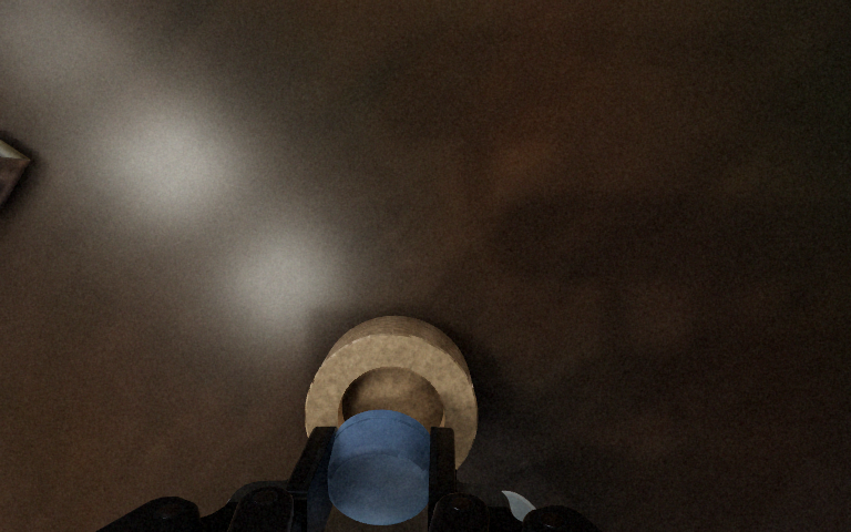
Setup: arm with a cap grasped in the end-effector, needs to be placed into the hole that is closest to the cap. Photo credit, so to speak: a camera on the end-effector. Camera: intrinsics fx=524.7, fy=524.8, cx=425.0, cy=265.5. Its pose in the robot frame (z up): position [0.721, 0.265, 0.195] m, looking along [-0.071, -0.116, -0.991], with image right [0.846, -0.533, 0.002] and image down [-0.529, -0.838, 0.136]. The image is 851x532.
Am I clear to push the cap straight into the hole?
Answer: No. Swing the cap's tail end 17° nearer to the camera, pivoting on its leading end. Then slide it straight in.
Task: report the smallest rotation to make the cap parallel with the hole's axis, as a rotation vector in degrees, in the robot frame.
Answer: [-14, 10, 0]
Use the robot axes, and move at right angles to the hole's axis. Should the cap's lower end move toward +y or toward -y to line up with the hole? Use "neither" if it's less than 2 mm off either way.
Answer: neither
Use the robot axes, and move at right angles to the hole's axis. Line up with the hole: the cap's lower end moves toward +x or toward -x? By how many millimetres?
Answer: 2.0 mm +x
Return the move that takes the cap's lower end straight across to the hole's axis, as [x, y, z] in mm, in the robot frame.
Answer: [2.0, 0.8, 0.0]
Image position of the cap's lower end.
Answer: (383, 448)
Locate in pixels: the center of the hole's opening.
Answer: (391, 418)
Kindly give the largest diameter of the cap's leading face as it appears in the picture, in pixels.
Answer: 101
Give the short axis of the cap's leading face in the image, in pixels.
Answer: 77
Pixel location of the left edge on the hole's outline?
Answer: (338, 410)
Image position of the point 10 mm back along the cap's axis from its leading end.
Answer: (380, 474)
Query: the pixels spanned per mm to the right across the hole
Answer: 2.9
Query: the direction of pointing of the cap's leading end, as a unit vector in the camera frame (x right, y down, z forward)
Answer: [0.02, -0.42, 0.91]
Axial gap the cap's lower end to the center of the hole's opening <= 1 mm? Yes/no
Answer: no
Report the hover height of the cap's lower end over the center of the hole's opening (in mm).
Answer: 18.0
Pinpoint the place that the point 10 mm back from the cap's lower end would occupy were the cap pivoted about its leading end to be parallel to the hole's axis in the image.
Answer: (380, 465)
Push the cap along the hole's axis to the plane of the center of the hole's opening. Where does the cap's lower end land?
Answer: (387, 423)
